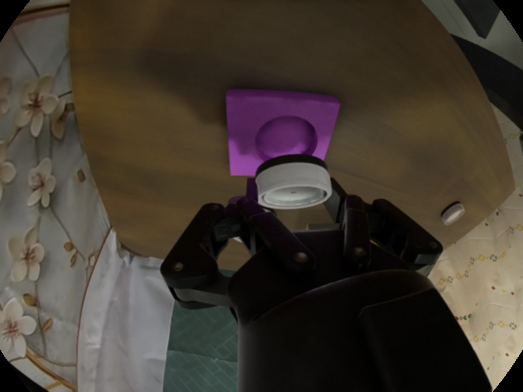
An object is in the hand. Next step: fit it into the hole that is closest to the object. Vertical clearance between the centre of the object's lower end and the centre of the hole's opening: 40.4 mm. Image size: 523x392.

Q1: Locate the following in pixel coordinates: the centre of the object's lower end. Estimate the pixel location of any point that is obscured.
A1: (291, 171)
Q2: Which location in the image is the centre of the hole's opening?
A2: (286, 143)
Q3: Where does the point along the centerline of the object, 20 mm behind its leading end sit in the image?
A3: (293, 195)
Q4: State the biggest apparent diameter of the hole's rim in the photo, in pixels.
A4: 64 px
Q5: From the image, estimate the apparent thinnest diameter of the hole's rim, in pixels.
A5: 51 px
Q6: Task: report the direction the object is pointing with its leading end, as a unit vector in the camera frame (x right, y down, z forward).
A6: [-0.03, -0.94, 0.33]
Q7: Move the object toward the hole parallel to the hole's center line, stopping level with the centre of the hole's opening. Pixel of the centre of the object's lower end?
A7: (285, 142)
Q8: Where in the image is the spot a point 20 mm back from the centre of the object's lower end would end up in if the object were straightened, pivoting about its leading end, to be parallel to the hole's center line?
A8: (295, 190)
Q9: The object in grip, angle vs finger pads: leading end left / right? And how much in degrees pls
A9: 0°
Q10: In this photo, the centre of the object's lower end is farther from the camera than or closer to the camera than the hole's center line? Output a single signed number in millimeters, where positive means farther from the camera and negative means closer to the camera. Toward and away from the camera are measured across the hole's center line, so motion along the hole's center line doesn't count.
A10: -1.0
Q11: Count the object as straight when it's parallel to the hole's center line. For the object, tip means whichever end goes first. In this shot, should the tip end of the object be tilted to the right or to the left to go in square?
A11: It should be tilted to the left.
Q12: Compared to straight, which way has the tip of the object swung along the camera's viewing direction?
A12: Toward the camera
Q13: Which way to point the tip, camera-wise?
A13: Away from the camera.
